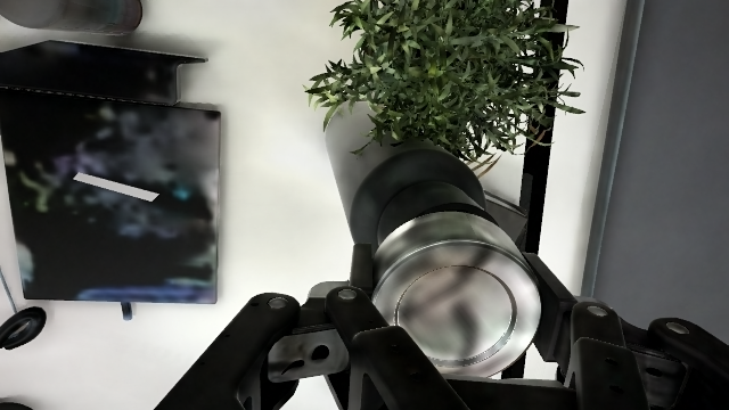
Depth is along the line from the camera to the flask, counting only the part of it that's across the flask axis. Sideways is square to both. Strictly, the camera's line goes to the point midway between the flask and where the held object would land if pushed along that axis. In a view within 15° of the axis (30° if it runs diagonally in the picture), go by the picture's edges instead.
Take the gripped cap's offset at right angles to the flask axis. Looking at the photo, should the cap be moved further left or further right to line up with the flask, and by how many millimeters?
Further right, 6 mm
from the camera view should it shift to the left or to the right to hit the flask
to the right
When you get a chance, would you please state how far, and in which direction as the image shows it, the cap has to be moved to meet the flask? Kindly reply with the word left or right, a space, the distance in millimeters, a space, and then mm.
right 6 mm
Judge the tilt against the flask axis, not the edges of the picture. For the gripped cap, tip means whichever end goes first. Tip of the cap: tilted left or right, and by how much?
Right by 9°
